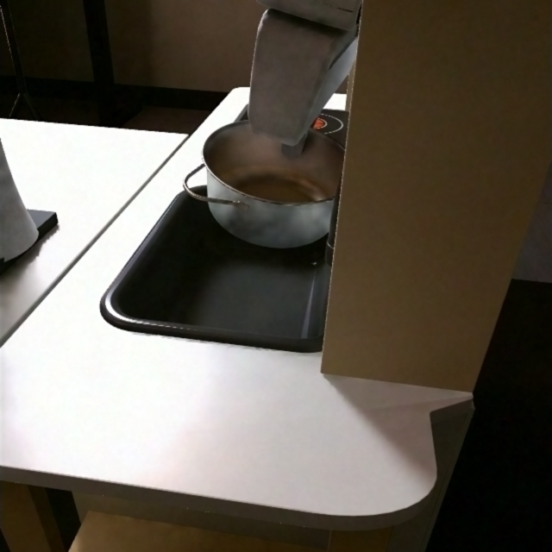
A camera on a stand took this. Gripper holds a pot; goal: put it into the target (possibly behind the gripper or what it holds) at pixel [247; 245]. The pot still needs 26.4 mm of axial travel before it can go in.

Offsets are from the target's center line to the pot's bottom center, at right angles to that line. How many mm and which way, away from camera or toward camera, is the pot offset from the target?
11.3 mm away from the camera.

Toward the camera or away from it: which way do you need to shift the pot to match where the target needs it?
Toward

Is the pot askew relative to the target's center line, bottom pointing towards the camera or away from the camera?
Away

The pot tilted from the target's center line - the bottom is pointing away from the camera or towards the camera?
Away

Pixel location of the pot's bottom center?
(271, 212)

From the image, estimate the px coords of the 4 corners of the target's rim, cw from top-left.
(191, 184), (346, 199), (337, 342), (100, 314)

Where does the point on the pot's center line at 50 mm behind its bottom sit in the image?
(280, 160)

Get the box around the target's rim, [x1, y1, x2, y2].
[100, 184, 346, 342]

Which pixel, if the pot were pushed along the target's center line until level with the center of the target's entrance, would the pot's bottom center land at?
(270, 239)
